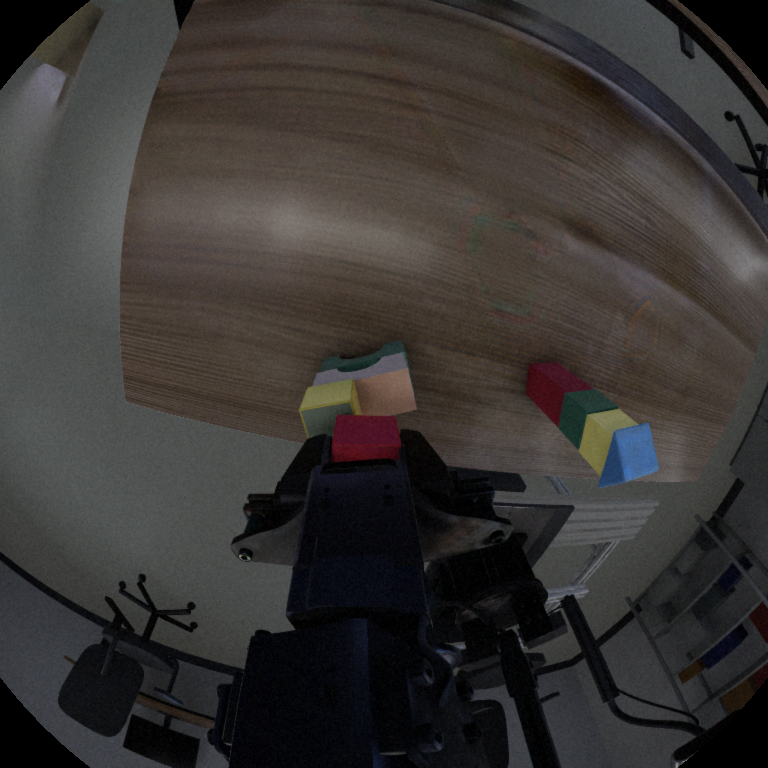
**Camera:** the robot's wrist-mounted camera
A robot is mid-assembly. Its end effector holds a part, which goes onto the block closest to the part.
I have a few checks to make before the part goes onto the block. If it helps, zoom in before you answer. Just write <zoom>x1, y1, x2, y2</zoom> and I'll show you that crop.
<zoom>270, 310, 510, 550</zoom>
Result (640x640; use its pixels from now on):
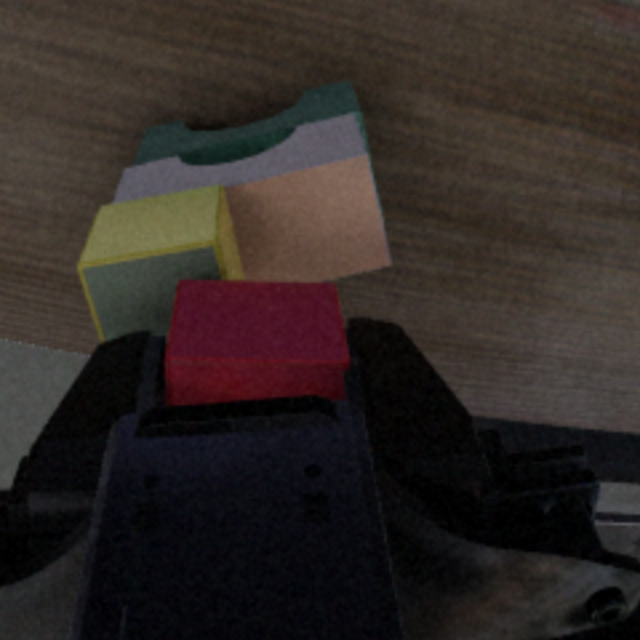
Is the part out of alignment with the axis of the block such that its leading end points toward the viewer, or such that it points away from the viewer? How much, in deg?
away, 2°
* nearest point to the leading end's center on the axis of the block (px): (161, 330)
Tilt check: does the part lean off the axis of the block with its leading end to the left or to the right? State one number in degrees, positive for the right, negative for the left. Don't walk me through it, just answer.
0
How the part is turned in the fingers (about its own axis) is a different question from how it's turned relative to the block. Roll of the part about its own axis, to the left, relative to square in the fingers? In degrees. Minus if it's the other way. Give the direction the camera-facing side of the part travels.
-6
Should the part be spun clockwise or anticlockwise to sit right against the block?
anticlockwise
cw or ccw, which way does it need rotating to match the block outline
ccw
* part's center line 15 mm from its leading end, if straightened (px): (255, 386)
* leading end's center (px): (255, 343)
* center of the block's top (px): (163, 317)
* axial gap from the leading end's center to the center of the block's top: 5.2 mm
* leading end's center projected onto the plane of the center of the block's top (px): (255, 329)
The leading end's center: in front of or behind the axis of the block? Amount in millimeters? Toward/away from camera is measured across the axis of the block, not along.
behind, 1.1 mm
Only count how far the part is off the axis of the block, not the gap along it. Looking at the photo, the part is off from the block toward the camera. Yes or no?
No
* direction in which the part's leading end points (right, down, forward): [-0.05, -0.36, 0.93]
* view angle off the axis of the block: 31°
